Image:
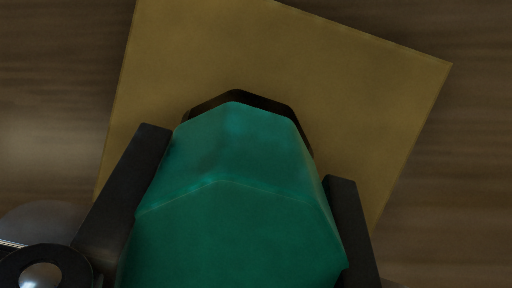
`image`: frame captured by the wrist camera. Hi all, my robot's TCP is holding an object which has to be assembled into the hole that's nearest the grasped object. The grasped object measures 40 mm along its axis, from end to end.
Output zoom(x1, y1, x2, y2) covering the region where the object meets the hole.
zoom(130, 8, 410, 288)
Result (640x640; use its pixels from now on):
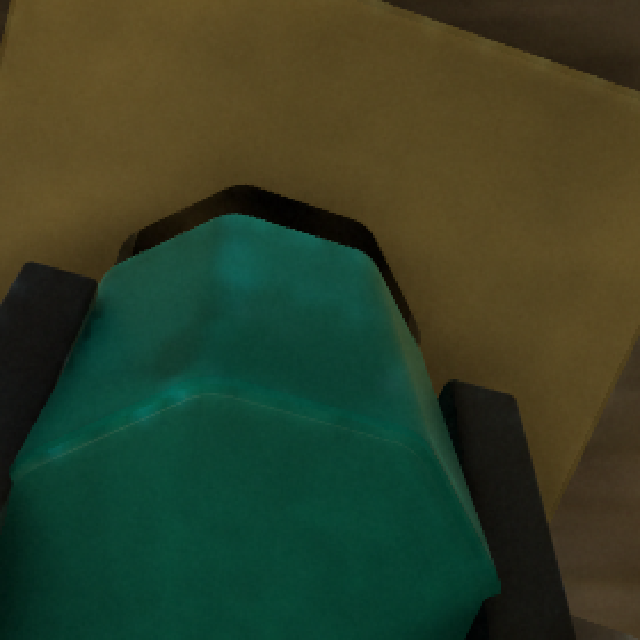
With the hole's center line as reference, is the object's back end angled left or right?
Right
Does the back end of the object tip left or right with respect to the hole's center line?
Right
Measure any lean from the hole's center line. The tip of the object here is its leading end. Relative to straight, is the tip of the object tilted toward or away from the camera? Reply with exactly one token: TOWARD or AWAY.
TOWARD
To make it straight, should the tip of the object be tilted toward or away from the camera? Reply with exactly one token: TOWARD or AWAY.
AWAY
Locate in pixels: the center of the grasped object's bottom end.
[248, 374]
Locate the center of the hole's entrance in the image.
[254, 344]
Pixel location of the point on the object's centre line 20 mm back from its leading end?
[242, 471]
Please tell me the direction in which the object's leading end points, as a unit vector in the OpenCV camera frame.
[-0.01, -0.40, 0.92]
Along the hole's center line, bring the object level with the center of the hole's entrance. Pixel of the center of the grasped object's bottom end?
[254, 348]
